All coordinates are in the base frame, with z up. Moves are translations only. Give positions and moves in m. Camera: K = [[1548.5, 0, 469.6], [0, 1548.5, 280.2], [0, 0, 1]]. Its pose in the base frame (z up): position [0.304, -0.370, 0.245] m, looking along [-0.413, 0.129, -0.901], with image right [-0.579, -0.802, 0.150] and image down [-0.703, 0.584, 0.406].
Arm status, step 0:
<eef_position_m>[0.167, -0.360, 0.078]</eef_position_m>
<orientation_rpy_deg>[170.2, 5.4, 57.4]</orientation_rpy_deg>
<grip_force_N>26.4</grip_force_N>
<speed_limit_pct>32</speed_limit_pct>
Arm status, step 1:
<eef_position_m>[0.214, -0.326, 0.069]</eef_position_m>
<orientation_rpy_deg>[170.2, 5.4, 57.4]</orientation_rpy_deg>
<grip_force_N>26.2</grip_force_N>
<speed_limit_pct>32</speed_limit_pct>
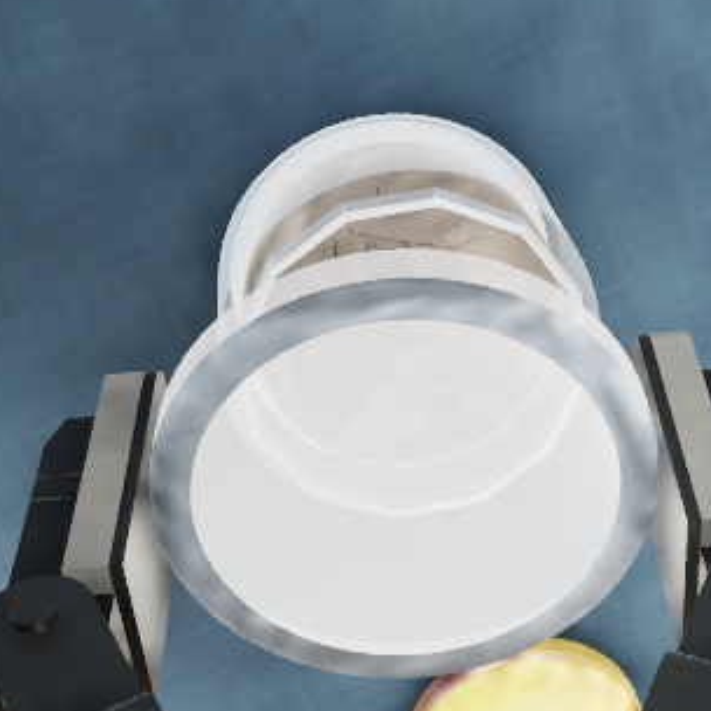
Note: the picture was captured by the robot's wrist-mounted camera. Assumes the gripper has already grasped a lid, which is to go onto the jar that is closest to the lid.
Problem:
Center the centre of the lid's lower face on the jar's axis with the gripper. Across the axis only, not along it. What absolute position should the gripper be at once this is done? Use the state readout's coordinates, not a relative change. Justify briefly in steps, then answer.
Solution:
Now at [0.214, -0.326, 0.069]
Move by [-0.012, 0.001, 0.000]
x: 0.214 - 0.012 = 0.202
y: -0.326 + 0.001 = -0.325
z: 0.069 + 0.000 = 0.069
Final answer: [0.202, -0.325, 0.069]

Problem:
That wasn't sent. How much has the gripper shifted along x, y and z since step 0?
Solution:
[0.047, 0.034, -0.009]
